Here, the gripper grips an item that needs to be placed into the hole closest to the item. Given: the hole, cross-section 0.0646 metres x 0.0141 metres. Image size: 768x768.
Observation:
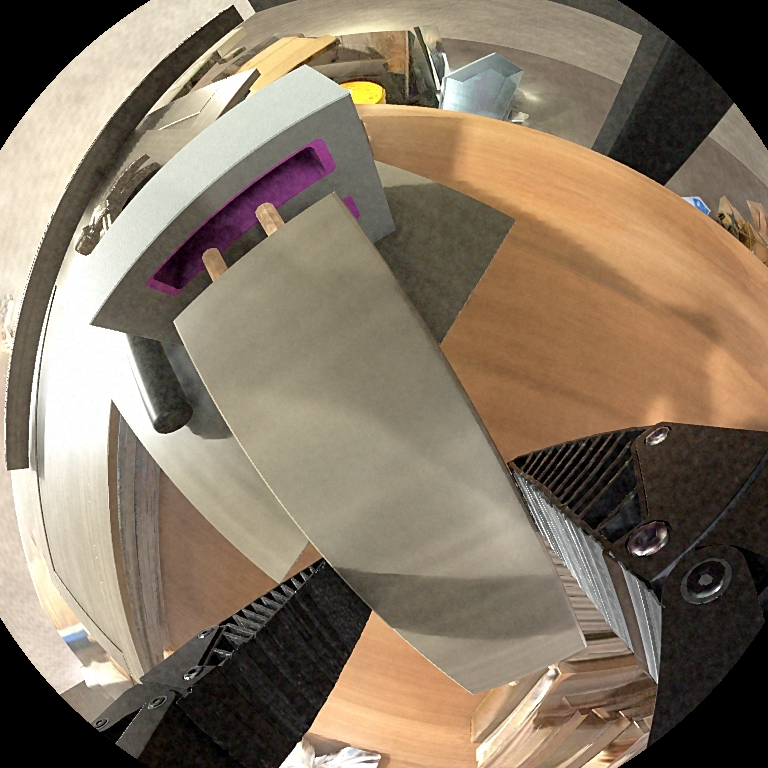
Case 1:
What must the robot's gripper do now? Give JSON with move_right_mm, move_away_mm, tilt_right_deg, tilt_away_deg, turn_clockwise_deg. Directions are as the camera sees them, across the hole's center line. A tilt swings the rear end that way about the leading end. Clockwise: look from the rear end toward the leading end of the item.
{"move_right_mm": 0.9, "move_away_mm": -0.4, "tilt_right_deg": -3, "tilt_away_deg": -12, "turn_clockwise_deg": 1}
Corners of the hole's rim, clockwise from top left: x=151, y=278, x=311, y=144, x=327, y=172, x=180, y=290
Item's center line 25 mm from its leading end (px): x=270, y=293
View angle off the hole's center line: 42.0°
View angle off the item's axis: 55.8°
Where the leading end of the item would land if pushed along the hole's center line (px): x=231, y=222
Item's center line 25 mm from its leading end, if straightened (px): x=261, y=288
